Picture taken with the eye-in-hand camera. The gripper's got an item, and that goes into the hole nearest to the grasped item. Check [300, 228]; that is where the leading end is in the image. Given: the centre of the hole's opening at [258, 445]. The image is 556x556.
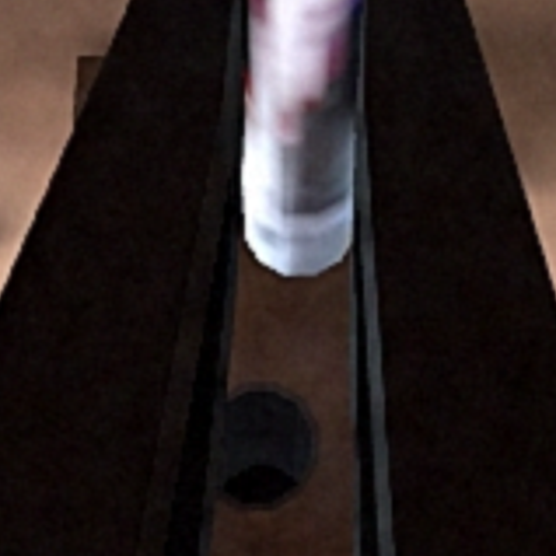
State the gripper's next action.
Tilt the item's back end 8° toward the bottom of the picture, pivoting on its leading end. Shift the item 0.24 cm left and 0.88 cm toward the bottom of the picture. Then slide it straight in.
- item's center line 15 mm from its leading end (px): [301, 121]
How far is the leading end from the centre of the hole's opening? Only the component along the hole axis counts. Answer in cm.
Unclear from nearly end-on: roughly 1.20 to 2.80 cm. A side view would settle it.
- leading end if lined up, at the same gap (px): [256, 364]
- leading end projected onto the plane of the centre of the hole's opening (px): [295, 327]
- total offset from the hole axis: 0.91 cm
